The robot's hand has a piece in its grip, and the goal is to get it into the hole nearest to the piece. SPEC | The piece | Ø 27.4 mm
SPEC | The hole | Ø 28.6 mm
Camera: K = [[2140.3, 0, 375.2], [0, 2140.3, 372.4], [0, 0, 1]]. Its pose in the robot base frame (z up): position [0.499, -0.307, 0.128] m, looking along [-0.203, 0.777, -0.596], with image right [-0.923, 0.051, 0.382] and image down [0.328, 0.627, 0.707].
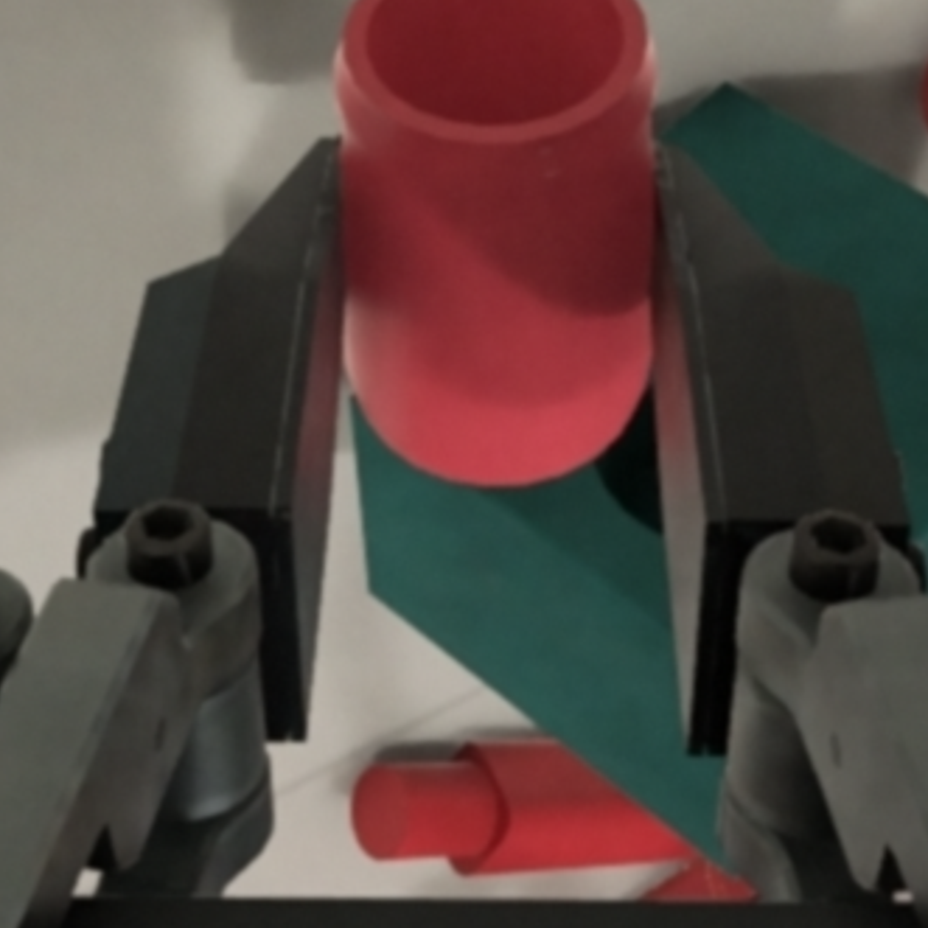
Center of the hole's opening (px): [722, 441]
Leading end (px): [498, 381]
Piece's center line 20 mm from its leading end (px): [496, 232]
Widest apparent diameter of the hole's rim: 268 px
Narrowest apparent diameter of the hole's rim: 209 px
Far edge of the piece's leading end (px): [509, 277]
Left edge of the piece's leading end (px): [358, 373]
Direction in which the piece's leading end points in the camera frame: [0.05, 0.64, 0.77]
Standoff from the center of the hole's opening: 0.033 m
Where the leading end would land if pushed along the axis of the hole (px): [500, 581]
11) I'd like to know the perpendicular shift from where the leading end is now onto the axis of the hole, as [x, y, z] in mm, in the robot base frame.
[-29.5, 0.0, -6.5]
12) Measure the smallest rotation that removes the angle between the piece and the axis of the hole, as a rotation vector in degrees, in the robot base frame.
[-1, 0, 0]
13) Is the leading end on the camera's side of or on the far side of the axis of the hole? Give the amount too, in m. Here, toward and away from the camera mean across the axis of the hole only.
0.020 m to the camera's side
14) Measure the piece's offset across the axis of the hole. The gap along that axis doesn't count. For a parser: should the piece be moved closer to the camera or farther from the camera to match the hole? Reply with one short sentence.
It should be moved farther from the camera.
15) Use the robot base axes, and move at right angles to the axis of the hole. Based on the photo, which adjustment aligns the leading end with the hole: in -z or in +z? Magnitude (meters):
0.006 m -z
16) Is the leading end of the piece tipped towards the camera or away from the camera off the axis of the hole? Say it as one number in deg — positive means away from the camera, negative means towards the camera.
-1
